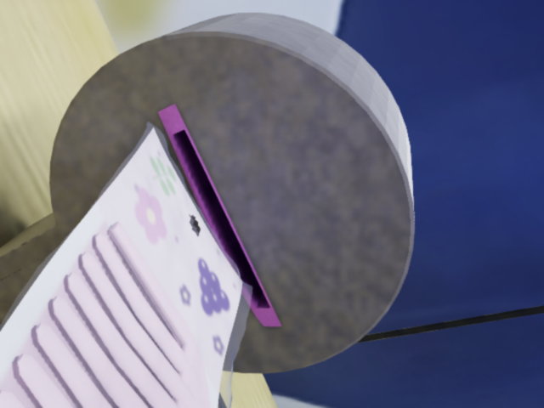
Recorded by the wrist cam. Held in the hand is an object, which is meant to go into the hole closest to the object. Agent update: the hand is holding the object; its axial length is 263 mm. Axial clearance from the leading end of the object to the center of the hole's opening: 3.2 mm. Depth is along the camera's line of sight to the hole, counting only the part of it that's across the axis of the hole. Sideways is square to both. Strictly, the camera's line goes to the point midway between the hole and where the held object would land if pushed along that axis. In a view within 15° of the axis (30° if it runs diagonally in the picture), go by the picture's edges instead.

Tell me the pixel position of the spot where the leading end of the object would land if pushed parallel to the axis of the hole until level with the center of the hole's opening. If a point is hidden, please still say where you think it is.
x=206, y=204
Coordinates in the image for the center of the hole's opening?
x=220, y=226
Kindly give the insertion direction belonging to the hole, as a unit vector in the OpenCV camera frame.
[0.21, -0.41, 0.89]
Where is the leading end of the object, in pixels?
x=202, y=208
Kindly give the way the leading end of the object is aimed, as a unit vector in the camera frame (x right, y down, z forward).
[0.03, -0.45, 0.89]
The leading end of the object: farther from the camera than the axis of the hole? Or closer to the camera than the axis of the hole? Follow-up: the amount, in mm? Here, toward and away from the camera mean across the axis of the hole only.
4 mm closer
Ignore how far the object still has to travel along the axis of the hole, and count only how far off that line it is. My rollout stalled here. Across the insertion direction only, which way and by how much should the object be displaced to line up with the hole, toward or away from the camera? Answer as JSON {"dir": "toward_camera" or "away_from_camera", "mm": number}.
{"dir": "away_from_camera", "mm": 4}
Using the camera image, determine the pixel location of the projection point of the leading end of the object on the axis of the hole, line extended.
x=217, y=231
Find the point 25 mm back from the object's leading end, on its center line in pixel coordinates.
x=189, y=250
